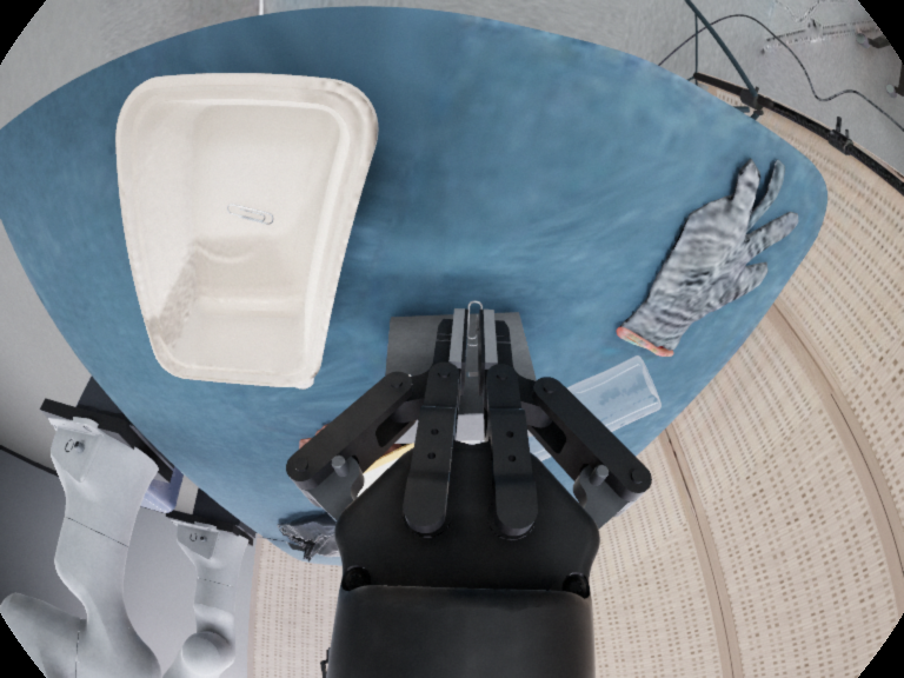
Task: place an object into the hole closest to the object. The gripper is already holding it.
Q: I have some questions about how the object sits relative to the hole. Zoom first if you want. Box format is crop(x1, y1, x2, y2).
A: crop(400, 290, 520, 410)
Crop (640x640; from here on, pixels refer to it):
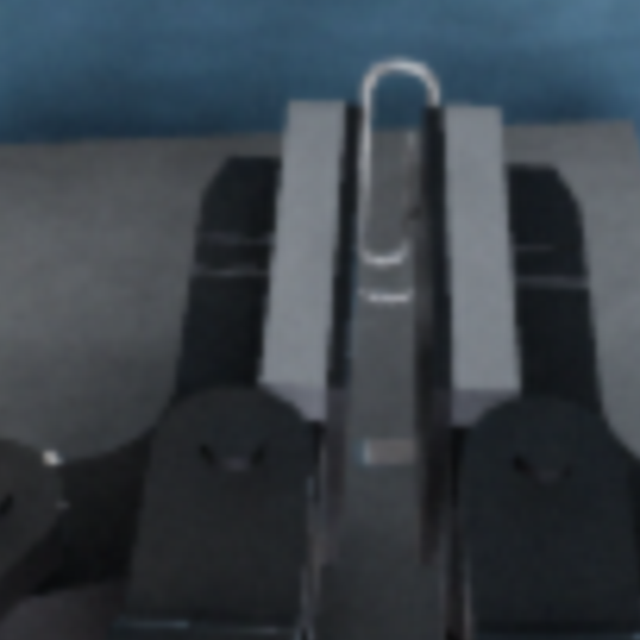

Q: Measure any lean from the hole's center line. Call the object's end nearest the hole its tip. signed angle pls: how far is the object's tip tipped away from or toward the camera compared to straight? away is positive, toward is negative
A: -3°

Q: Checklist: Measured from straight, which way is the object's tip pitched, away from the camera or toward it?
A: The tip is pitched 3° toward the camera.

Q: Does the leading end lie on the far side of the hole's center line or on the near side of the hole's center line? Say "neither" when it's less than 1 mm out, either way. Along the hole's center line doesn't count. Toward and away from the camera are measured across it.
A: near side

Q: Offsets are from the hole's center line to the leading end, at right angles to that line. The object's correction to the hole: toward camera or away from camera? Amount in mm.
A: Away from camera, 2.0 mm.

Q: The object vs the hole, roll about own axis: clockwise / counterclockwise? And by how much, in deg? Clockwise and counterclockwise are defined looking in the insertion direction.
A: clockwise, 7°
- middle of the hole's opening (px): (411, 450)
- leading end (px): (383, 300)
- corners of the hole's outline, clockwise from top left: (363, 440), (457, 436), (460, 460), (365, 465)
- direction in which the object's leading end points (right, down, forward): [0.00, 0.72, 0.69]
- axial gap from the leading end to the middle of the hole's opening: 26.2 mm
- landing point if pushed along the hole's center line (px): (374, 462)
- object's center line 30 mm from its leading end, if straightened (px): (395, 71)
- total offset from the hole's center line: 4.5 mm
